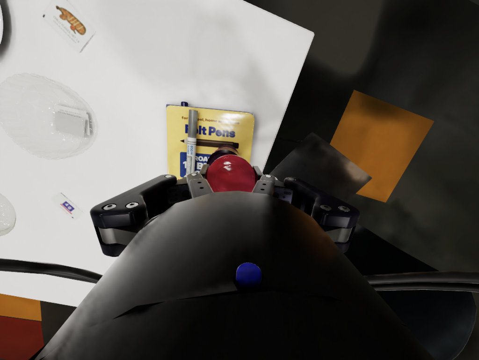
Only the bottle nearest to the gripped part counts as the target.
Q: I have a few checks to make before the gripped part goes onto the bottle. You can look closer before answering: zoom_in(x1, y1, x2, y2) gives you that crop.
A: zoom_in(180, 120, 280, 220)
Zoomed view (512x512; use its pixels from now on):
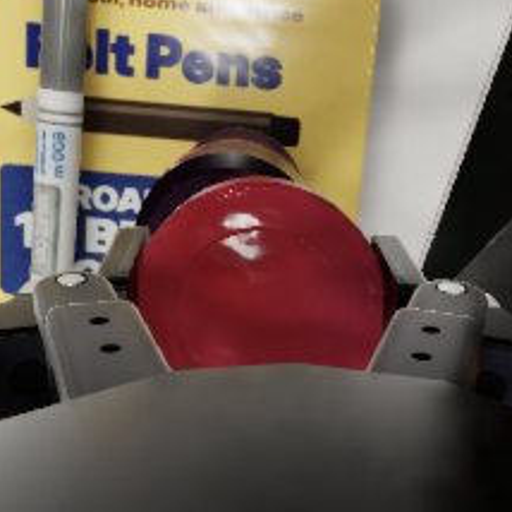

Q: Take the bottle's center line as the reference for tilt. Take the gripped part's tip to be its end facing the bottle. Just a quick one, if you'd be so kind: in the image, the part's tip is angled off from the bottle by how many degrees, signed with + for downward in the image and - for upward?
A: +5°

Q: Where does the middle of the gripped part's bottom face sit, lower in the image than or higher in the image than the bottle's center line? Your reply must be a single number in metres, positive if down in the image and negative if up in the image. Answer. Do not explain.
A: +0.0006

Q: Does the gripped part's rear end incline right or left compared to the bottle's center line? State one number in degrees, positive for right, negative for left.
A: +1

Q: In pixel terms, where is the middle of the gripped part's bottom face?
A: (259, 293)

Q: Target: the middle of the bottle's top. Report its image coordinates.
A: (225, 257)

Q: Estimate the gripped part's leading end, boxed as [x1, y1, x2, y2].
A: [142, 176, 374, 405]

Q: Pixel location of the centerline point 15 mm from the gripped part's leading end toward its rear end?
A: (259, 307)

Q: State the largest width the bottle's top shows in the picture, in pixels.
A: 170

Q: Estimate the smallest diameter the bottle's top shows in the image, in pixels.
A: 163

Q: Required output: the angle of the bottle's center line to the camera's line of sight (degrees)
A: 13

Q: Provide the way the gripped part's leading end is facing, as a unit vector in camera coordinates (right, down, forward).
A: [-0.06, -0.20, 0.98]

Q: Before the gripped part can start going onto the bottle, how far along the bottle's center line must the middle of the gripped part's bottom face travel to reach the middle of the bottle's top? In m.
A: Can't tell exactly when looking along the axis: probably 0.0150 to 0.0360 m. A look from the side would settle it.

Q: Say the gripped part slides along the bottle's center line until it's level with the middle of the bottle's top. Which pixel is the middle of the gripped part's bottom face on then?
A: (260, 259)
